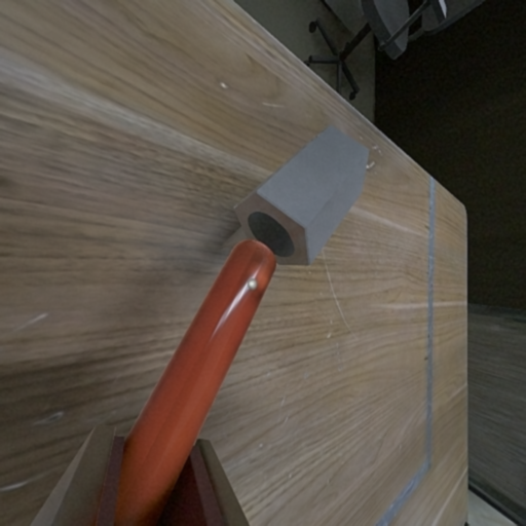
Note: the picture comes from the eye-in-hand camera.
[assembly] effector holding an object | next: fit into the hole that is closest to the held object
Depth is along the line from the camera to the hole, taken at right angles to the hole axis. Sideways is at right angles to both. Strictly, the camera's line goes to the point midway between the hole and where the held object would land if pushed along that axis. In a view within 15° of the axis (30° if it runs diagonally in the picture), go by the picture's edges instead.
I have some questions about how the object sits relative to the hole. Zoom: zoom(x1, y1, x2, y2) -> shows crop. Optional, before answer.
zoom(140, 150, 370, 380)
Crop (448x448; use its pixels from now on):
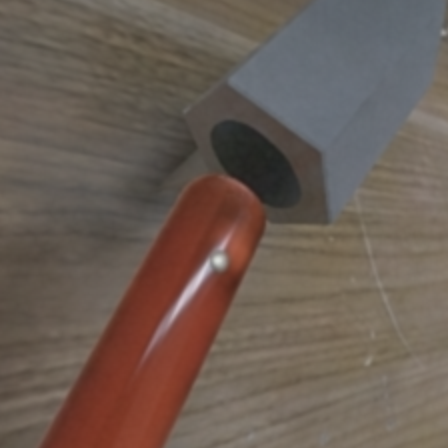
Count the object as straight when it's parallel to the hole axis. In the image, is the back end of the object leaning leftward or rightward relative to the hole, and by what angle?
Rightward, 14°
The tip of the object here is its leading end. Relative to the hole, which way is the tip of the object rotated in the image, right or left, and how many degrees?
Left, 14 degrees
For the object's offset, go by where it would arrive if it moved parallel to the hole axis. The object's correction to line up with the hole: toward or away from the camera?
Away
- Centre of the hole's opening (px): [253, 168]
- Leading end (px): [236, 186]
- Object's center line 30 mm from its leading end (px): [145, 365]
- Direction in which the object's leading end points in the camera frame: [0.40, -0.83, 0.38]
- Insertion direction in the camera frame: [0.60, -0.71, 0.37]
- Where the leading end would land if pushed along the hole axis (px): [258, 162]
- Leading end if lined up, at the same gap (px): [232, 191]
